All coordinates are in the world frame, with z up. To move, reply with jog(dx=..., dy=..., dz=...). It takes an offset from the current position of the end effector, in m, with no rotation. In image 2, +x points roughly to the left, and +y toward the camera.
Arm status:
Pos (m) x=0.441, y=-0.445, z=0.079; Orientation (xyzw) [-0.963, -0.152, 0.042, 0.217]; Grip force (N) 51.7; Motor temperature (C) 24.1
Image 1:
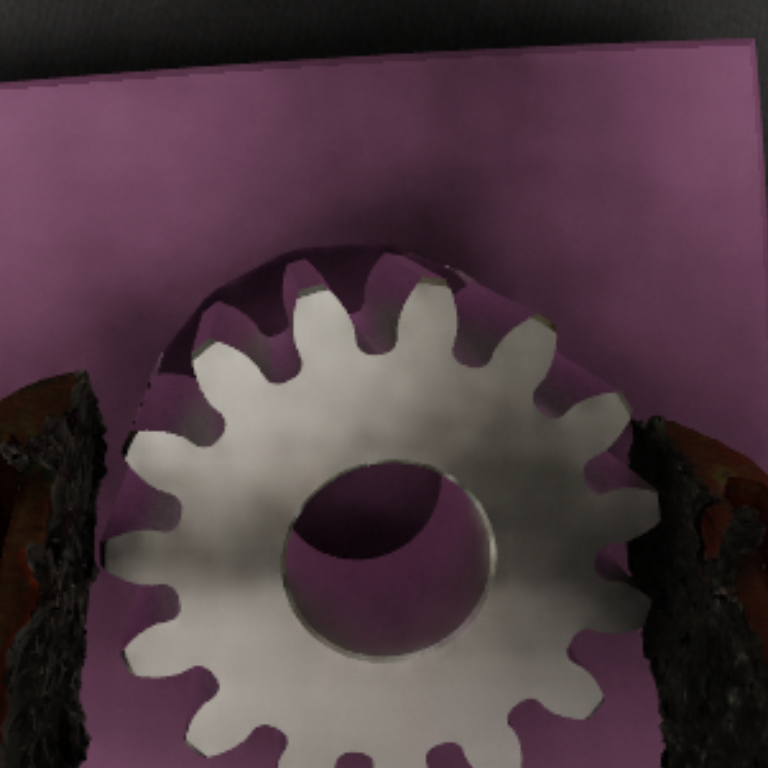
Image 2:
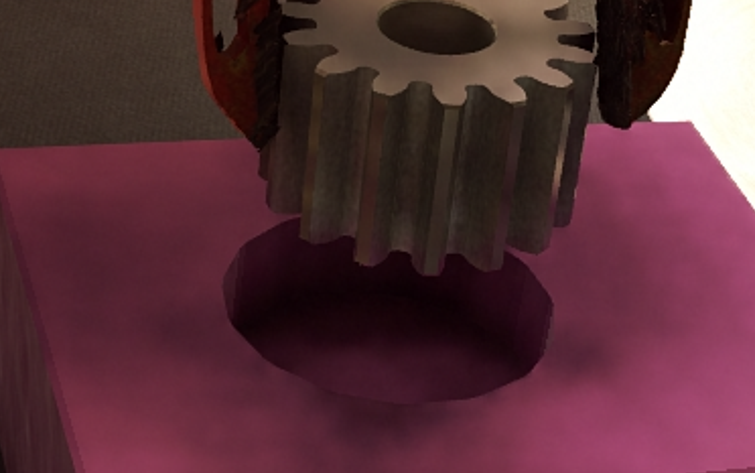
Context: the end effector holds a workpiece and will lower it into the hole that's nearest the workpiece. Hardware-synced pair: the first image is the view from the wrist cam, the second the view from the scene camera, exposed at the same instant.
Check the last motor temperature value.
24.1 C
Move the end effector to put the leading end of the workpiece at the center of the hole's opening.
jog(dx=0.001, dy=-0.002, dz=-0.020)
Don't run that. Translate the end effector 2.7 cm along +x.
jog(dx=0.027, dy=0.000, dz=0.000)
